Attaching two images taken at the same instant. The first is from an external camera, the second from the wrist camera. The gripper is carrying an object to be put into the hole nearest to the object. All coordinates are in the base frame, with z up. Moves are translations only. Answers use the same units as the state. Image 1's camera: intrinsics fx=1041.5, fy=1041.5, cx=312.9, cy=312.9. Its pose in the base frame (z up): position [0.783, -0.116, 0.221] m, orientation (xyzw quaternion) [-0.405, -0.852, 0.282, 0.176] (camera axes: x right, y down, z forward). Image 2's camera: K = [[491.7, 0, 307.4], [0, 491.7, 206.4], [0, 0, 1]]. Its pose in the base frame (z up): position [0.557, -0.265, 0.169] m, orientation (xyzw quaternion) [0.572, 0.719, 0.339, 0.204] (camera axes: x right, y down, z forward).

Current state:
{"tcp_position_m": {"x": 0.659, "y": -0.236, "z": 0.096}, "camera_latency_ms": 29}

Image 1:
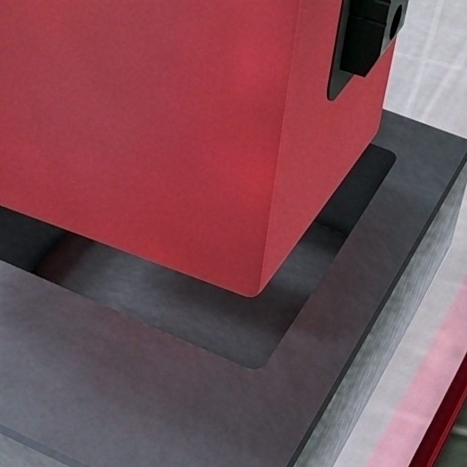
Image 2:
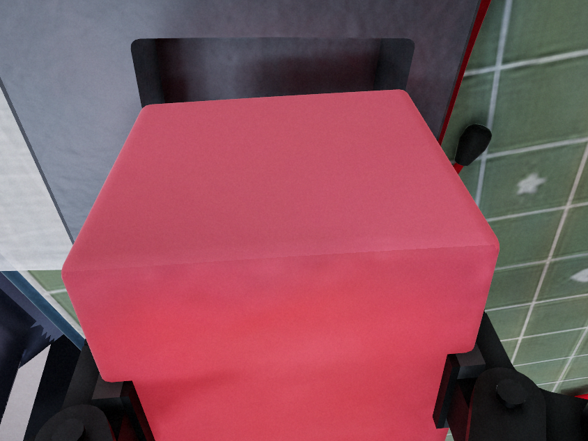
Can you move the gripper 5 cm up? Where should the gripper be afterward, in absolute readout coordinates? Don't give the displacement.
{"x": 0.659, "y": -0.236, "z": 0.146}
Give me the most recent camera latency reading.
29 ms
